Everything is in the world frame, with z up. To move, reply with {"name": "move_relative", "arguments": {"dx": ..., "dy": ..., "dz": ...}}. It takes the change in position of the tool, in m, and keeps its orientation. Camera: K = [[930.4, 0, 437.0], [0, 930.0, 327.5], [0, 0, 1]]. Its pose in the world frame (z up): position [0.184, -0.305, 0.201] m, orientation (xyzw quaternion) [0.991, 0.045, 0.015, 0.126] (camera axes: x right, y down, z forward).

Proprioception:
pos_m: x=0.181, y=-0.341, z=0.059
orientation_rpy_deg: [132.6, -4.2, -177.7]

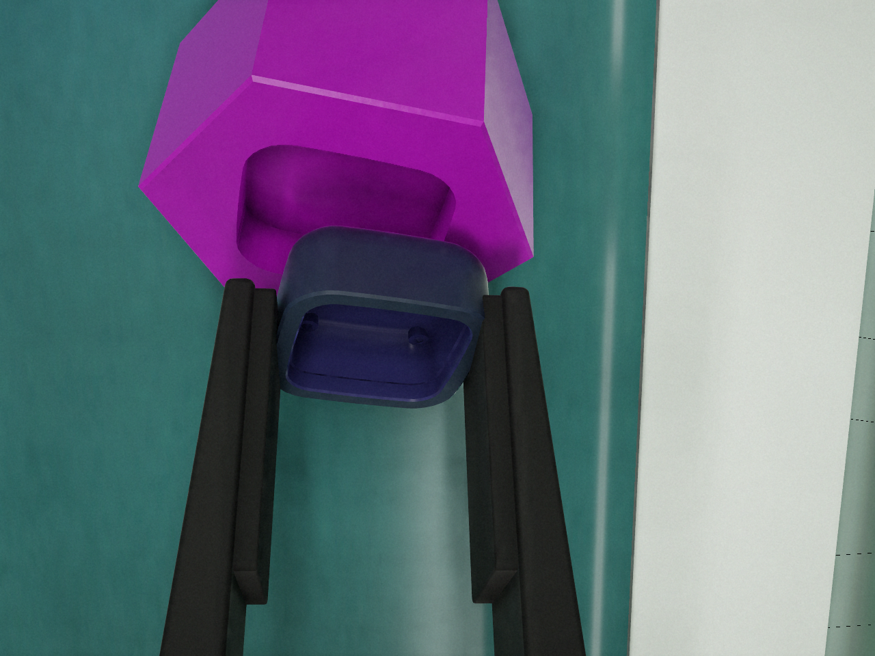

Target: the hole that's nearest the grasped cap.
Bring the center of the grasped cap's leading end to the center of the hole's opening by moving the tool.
{"name": "move_relative", "arguments": {"dx": -0.006, "dy": 0.008, "dz": 0.004}}

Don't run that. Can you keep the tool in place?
{"name": "move_relative", "arguments": {"dx": 0.000, "dy": 0.000, "dz": 0.000}}
